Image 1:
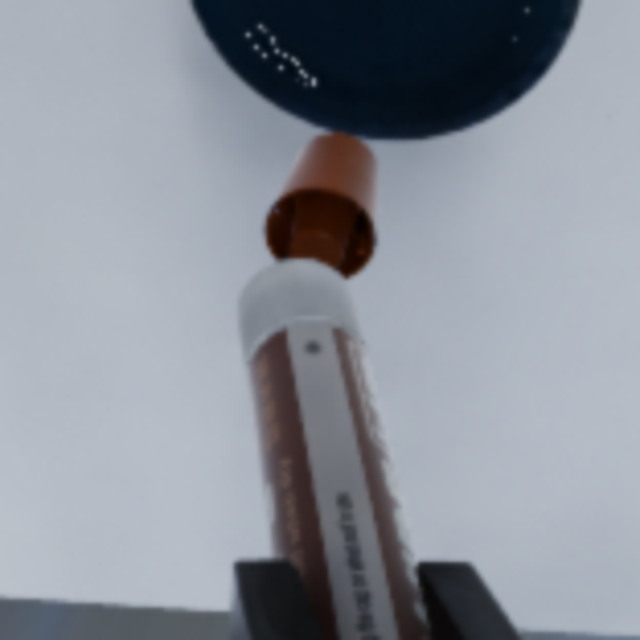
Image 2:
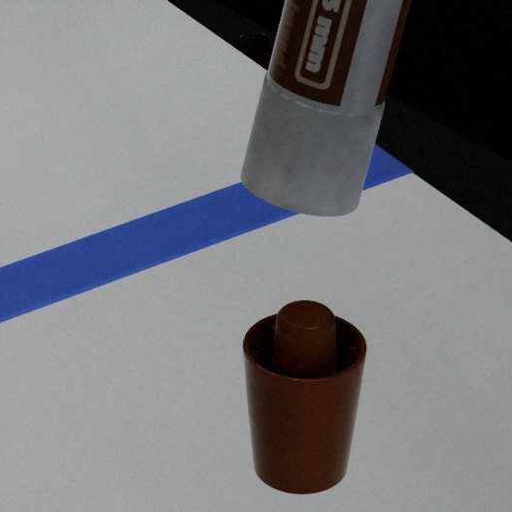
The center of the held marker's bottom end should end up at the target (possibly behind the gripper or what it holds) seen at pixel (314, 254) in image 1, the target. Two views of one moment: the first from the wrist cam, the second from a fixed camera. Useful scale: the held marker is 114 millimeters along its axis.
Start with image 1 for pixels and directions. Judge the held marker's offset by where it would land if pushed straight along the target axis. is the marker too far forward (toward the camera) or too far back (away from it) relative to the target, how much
too far forward, 3.0 mm
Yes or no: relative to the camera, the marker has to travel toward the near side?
No
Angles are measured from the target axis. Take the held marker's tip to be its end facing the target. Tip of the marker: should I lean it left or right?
Right.
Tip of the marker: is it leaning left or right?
Left.
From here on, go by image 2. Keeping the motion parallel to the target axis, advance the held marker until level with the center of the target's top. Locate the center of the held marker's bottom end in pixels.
(295, 303)
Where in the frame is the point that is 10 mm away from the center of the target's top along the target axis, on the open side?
(307, 258)
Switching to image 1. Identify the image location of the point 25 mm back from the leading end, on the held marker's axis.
(315, 408)
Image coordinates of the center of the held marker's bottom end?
(295, 308)
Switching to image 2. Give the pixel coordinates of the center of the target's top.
(305, 314)
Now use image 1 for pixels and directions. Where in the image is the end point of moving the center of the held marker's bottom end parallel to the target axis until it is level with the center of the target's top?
(315, 238)
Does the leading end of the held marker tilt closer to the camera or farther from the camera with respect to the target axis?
Farther
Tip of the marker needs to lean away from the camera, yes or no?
No
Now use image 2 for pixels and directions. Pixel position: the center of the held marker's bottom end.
(299, 190)
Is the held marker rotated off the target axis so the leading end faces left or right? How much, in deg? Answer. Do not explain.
12 deg left
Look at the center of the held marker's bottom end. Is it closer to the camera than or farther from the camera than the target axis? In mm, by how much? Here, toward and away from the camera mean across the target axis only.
2.6 mm farther
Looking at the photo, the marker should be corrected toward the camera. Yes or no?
Yes
